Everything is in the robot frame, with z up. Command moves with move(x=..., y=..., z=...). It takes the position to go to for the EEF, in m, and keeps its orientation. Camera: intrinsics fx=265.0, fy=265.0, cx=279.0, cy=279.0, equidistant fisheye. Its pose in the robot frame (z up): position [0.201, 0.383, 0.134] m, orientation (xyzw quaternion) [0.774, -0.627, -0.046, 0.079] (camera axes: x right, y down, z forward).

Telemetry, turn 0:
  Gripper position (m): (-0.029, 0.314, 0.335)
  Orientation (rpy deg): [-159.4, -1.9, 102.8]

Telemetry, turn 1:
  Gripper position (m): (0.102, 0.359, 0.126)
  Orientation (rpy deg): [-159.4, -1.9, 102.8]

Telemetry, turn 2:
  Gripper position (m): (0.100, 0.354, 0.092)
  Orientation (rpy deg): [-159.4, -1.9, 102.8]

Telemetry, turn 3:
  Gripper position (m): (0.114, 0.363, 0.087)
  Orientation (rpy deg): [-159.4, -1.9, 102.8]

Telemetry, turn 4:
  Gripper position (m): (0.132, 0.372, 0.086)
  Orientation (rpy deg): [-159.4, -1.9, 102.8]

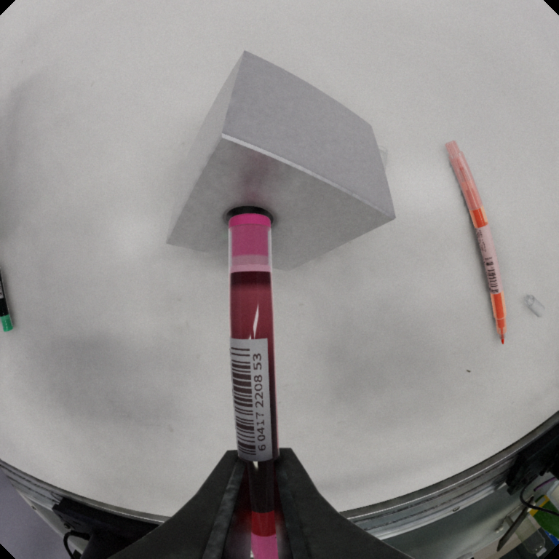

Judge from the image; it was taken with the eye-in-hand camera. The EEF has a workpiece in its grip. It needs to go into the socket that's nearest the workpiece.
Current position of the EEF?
(0.132, 0.372, 0.086)
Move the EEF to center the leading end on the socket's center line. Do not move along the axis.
move(x=0.130, y=0.372, z=0.082)
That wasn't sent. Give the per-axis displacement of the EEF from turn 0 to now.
(0.161, 0.058, -0.249)
